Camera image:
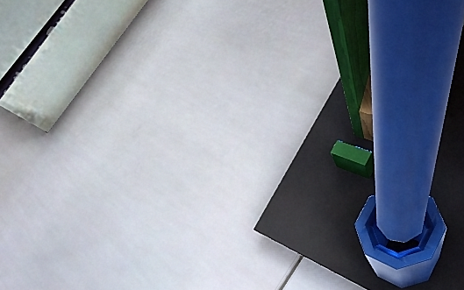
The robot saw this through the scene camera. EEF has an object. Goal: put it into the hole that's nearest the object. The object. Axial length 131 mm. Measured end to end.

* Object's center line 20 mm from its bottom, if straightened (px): (394, 194)
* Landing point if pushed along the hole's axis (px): (399, 229)
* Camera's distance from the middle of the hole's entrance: 8.5 cm

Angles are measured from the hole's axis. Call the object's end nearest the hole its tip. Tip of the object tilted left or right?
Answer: Left

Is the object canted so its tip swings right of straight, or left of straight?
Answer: Left
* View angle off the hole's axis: 17°
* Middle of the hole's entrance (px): (398, 225)

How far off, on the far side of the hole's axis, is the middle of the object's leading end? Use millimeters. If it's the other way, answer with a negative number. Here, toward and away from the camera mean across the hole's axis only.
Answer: -0.8

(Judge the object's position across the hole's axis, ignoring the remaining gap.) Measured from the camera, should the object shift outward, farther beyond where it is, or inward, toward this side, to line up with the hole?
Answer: Outward
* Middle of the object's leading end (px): (399, 227)

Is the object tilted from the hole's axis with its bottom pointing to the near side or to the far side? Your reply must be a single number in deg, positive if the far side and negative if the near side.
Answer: -10
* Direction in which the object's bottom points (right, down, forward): [0.24, 0.48, 0.84]
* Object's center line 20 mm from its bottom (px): (403, 176)

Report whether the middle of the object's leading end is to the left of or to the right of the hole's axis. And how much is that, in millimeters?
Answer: Right, 0.2 mm
